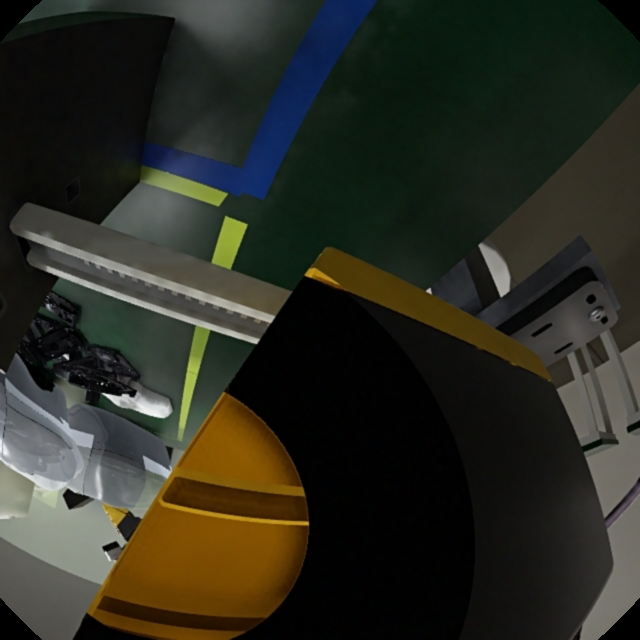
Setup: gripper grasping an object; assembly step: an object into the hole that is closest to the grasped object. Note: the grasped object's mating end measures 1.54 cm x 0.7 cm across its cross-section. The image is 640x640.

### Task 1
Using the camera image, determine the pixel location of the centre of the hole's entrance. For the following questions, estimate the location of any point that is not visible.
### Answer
(29, 235)
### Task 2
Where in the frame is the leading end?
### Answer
(25, 234)
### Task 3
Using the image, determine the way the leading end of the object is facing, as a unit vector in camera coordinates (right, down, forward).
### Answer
[-0.89, -0.30, -0.35]
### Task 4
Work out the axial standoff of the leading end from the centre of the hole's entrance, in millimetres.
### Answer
3 mm
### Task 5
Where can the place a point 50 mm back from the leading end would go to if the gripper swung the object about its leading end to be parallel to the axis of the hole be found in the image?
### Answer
(223, 307)
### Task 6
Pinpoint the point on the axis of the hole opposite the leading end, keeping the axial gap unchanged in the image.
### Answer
(36, 237)
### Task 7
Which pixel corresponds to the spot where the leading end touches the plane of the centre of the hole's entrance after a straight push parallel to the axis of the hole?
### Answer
(18, 231)
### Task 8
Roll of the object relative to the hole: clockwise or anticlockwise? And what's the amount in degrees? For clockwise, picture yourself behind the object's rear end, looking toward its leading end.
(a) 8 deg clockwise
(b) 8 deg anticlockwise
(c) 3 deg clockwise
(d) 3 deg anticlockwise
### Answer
b
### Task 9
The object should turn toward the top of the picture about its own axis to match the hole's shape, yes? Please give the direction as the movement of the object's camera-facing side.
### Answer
Yes
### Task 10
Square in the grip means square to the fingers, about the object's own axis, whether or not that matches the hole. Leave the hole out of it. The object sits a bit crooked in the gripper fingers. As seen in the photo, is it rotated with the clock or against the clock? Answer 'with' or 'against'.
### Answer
against
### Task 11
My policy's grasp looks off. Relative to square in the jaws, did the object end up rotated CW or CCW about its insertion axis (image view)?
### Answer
CCW
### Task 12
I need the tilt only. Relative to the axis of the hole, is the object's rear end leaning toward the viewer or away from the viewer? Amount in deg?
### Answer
Away, 1 deg
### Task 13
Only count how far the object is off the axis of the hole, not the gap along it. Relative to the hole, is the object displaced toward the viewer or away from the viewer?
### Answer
Toward the viewer
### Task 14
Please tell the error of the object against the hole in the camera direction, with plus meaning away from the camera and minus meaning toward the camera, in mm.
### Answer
-5 mm
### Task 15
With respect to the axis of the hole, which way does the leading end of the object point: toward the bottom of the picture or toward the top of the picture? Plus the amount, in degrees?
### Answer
Down, 1 deg
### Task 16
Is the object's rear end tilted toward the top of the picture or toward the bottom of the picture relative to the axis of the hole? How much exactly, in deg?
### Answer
Up, 1 deg
